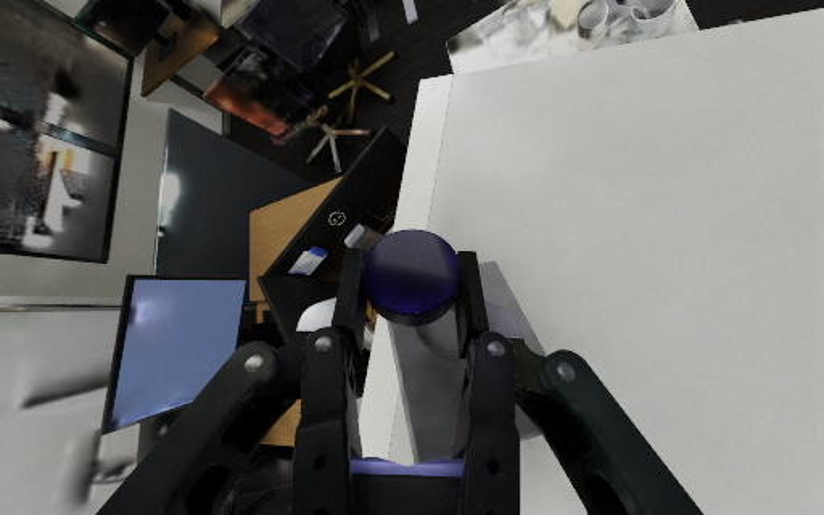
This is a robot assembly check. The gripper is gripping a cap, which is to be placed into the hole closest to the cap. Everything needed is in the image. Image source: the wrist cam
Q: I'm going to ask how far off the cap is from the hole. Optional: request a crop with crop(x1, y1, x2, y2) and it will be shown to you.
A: crop(270, 130, 560, 420)
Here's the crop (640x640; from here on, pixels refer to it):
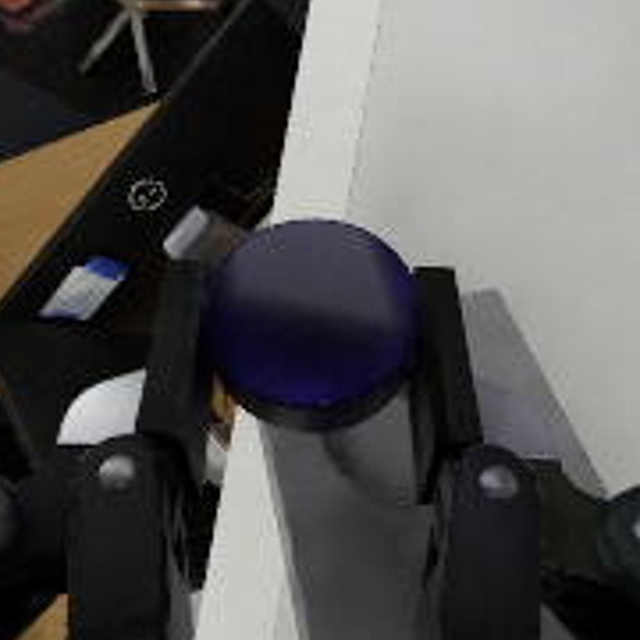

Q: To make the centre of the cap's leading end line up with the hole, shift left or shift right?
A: Right

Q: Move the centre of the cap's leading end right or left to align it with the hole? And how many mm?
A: 24 mm right

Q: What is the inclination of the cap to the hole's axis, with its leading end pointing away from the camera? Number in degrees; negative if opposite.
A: 10

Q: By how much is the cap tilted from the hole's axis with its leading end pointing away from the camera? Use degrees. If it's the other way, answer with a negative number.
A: 10

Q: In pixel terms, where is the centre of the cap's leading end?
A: (311, 338)

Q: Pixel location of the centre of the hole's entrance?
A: (404, 419)

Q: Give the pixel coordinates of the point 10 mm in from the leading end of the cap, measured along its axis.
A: (312, 315)

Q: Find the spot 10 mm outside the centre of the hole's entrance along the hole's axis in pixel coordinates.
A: (411, 399)

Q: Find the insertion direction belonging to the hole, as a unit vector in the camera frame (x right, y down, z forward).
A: [-0.04, 0.64, 0.76]

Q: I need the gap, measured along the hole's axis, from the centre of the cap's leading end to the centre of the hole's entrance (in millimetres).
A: 33

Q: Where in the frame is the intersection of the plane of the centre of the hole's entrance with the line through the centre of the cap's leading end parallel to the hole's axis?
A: (306, 415)
